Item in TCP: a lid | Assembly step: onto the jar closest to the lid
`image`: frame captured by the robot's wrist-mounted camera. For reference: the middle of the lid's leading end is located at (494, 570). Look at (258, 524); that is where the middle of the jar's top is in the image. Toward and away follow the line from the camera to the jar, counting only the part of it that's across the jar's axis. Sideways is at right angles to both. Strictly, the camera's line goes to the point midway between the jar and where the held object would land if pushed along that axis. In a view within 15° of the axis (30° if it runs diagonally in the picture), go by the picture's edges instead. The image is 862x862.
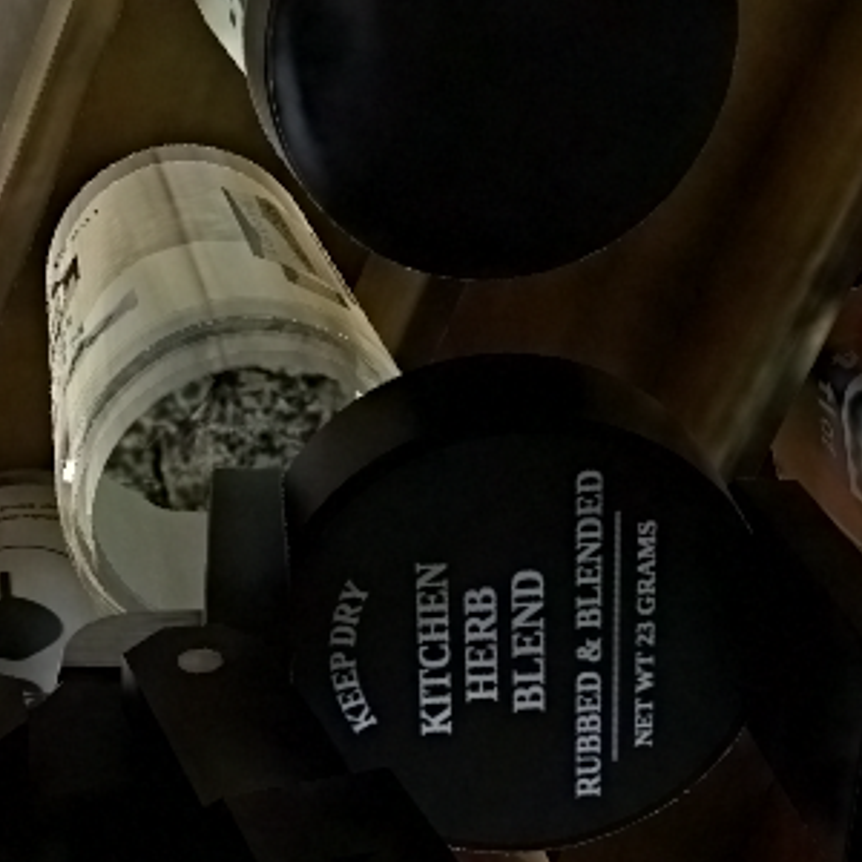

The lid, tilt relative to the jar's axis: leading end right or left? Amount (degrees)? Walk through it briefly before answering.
Leading end at (494, 570)
10 mm back along its center line: (511, 623)
If it were straight, that would be at (523, 619)
The difference has a component of 12.7 px left
At about 10.28 px/mm, that's 12.7 / 10.28 = 1.2 mm
Its rear end leans asin(1.2 / 10) = 7° that way, so its leading end points right
=> right, 7 degrees
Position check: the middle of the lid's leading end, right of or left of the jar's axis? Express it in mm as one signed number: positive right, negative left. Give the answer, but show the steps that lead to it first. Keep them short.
Leading end at (494, 570), jar at (258, 524)
Gap along the axis ≈ 24.2 mm
Pushed straight on, it lands at (436, 471)
Its miss has a component of 184.2 px right
Scale that way ≈ 8.5 px/mm
Offset = 184.2 / 8.5 = 21.7 mm
=> 21.7
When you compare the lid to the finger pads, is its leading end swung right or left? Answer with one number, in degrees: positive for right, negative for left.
0
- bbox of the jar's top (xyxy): [73, 351, 440, 687]
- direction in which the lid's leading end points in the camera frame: [0.02, -0.32, 0.95]
